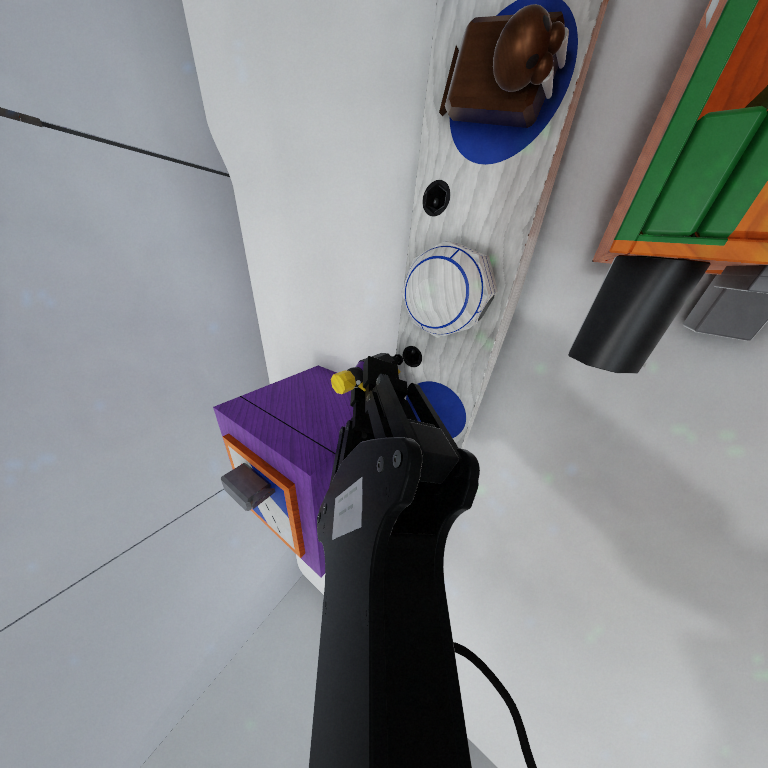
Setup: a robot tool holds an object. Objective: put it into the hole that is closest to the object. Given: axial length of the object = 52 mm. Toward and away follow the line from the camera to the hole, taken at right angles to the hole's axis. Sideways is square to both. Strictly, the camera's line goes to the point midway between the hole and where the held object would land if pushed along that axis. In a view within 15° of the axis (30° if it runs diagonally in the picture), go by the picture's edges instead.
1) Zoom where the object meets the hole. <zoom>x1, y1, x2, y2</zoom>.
<zoom>360, 300, 460, 400</zoom>
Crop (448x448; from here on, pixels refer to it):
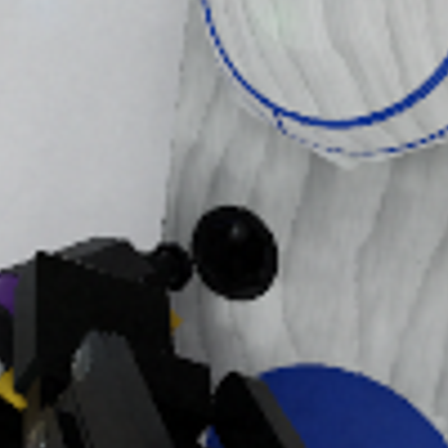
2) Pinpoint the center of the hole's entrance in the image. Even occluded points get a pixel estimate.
[233, 254]
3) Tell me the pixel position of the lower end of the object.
[180, 262]
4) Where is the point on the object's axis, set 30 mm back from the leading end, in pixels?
[33, 322]
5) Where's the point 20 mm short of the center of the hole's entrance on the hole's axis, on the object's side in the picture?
[158, 297]
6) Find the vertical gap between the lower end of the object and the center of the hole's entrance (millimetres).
1.3 mm
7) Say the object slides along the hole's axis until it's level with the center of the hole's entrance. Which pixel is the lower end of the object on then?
[184, 260]
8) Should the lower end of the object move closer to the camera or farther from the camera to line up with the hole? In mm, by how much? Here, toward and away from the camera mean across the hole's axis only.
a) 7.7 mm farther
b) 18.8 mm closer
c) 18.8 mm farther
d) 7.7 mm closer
d
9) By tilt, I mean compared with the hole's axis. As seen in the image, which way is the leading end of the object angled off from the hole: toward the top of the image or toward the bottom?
bottom
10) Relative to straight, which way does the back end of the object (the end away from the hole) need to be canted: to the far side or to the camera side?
Camera side
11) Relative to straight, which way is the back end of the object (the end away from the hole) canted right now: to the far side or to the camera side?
Far side
